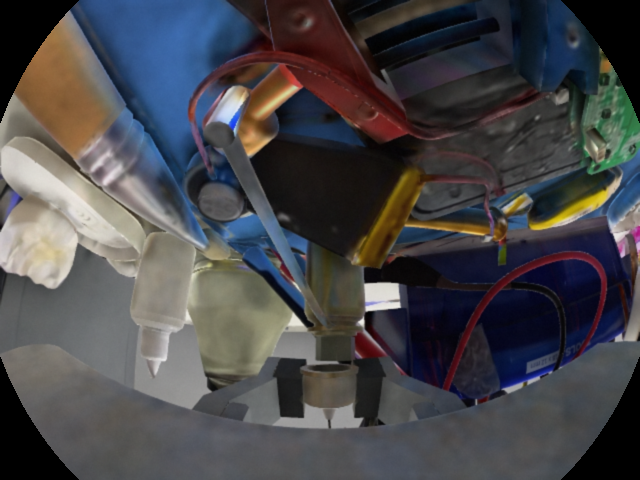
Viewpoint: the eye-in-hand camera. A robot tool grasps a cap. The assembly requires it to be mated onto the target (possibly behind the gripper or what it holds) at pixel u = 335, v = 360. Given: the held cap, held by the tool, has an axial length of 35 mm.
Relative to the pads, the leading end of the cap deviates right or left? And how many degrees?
0 deg
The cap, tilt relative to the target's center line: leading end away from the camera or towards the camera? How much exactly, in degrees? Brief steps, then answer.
Leading end at [329, 367]
20 mm back along its center line: [329, 420]
If it were straight, that would be at [328, 422]
The difference has a component of 1.5 px away from the camera
At about 0.8 px/mm, that's 1.5 / 0.8 = 1.9 mm
Its tail end leans asin(1.9 / 20) = 5° that way, so its leading end points towards the camera
Answer: 5 deg towards
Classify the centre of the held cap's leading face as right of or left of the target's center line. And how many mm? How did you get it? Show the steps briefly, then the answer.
Leading end at [329, 367], target at [335, 360]
Gap along the axis ≈ 2.5 mm
Pushed straight on, it lands at [329, 360]
Its miss has a component of 6.3 px left
Scale that way ≈ 2.92 px/mm
Offset = 6.3 / 2.92 = 2.2 mm
Answer: 2.2 mm left
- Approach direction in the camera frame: [0.01, -0.89, 0.45]
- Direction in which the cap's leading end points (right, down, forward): [0.00, -0.93, 0.37]
